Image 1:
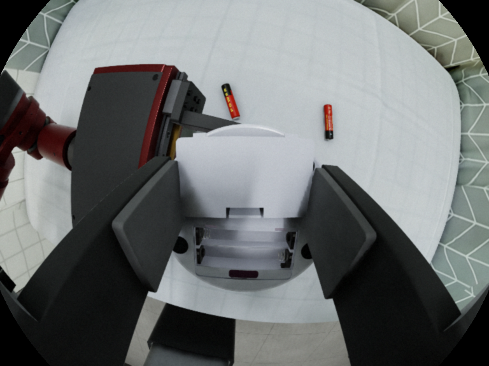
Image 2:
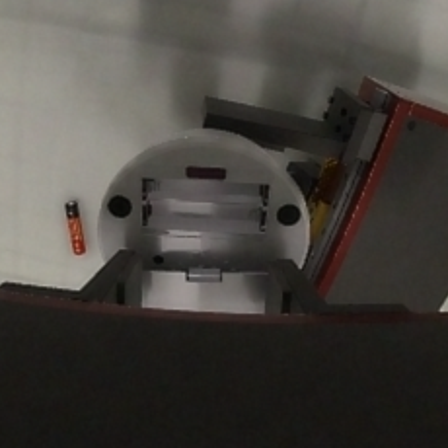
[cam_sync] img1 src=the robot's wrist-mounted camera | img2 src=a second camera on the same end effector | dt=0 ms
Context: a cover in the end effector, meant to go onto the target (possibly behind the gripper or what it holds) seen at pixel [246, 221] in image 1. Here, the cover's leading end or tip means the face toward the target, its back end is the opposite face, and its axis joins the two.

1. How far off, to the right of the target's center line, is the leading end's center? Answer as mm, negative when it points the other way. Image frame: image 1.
-0.6
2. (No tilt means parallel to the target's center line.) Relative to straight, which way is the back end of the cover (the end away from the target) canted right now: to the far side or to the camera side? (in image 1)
Far side
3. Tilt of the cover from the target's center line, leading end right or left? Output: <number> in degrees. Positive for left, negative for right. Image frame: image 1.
0
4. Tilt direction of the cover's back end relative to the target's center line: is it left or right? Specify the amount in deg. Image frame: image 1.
0°
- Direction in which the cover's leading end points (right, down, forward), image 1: [-0.01, -0.25, 0.97]
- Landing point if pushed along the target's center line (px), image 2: (205, 263)
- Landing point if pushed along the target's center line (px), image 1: (244, 201)
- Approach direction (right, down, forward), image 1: [-0.01, -0.14, 0.99]
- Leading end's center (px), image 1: (244, 204)
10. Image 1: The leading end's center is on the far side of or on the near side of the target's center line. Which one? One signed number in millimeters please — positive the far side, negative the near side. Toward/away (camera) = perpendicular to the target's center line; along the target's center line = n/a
-9.4
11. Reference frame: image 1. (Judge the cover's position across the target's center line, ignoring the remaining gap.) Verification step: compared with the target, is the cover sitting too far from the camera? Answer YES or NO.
NO
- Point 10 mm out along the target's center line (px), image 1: (247, 229)
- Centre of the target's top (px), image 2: (202, 244)
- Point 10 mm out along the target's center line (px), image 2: (201, 258)
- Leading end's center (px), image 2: (204, 270)
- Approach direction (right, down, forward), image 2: [0.02, -0.41, 0.91]
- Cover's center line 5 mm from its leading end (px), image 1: (244, 208)
